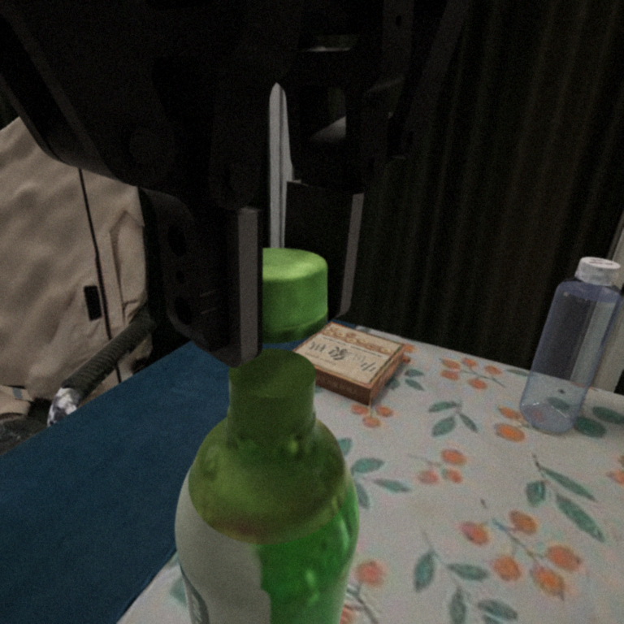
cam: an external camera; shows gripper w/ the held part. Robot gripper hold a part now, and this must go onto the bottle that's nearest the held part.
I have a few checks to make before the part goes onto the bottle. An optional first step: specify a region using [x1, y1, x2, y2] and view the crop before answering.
[140, 220, 370, 450]
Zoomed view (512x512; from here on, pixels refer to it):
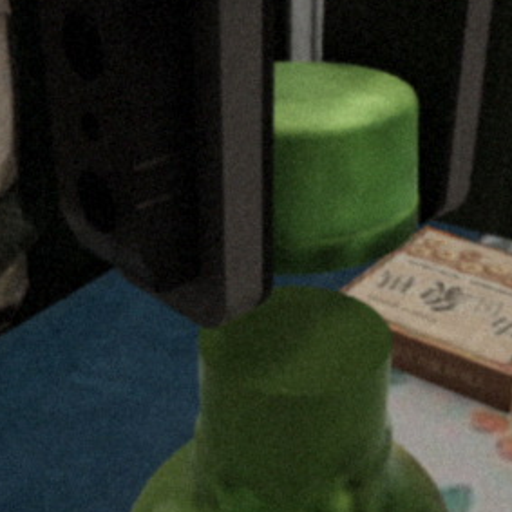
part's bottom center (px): (296, 220)
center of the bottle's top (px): (296, 334)
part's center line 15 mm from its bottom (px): (293, 105)
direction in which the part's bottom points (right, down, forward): [-0.01, 0.92, 0.39]
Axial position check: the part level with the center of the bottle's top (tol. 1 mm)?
no
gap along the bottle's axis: 15.7 mm
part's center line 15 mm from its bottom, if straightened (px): (298, 107)
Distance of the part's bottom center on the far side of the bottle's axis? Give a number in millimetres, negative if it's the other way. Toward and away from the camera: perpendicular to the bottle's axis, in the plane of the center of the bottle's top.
2.0
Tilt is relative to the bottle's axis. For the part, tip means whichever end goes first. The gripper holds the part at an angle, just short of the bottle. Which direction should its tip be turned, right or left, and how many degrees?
Left, 2 degrees
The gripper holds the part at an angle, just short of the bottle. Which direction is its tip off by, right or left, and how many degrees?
Right, 2 degrees
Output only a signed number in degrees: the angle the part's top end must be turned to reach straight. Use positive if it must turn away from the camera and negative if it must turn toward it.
-3
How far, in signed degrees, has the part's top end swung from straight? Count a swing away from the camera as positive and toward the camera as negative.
+3°
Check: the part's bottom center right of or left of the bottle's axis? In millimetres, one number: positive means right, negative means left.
-0.2
